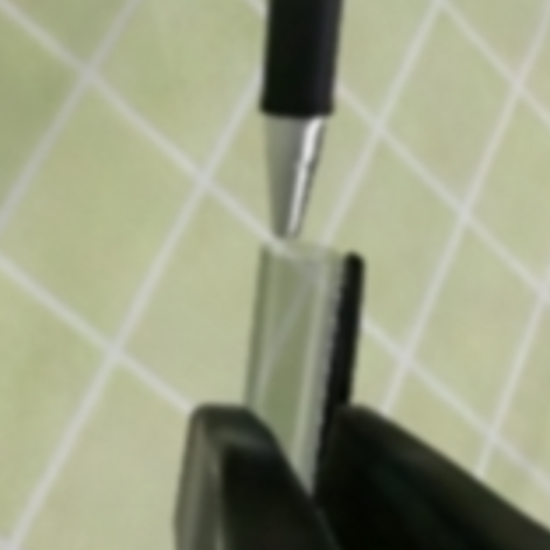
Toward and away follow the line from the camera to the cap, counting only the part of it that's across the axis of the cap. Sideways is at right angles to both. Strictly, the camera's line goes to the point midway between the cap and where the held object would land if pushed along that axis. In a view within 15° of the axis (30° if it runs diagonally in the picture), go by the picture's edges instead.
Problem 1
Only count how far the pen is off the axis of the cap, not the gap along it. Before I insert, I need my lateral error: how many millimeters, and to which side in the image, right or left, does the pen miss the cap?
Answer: 2.1 mm, left
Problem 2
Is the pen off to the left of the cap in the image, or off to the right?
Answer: It's off to the left.
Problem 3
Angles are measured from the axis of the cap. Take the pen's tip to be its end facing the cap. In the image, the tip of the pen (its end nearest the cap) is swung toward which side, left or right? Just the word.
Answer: right
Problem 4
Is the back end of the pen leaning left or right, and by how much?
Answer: Left, 2°
